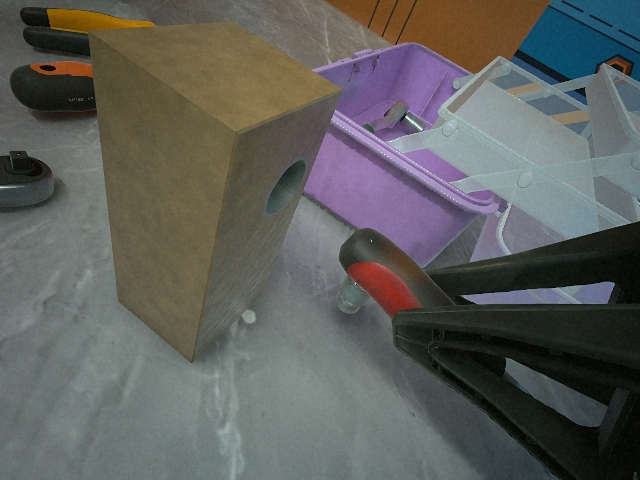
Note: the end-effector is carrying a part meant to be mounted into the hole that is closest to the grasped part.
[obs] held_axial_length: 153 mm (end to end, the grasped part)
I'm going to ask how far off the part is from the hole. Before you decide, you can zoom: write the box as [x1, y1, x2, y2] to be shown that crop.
[200, 100, 560, 460]
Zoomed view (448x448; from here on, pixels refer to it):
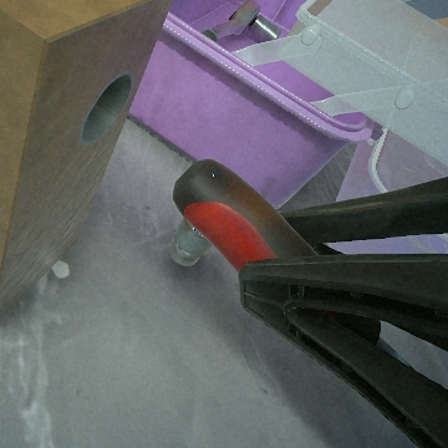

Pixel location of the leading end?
x=185, y=171

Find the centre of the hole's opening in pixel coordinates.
x=108, y=109

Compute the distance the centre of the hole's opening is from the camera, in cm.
13.0 cm

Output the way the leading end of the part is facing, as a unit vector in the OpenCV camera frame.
[-0.71, -0.70, 0.04]

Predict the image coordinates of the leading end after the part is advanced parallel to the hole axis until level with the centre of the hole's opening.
x=105, y=115

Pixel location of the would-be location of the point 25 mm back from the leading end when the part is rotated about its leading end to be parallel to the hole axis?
x=258, y=222

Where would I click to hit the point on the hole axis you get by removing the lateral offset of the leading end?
x=188, y=165

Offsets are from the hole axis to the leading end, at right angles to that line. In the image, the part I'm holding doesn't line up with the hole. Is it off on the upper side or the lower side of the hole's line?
lower

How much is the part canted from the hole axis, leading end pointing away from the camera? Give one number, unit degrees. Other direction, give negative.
-7

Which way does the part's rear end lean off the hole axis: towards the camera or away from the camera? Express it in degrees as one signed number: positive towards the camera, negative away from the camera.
-7

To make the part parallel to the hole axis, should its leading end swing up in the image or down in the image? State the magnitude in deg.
10° down
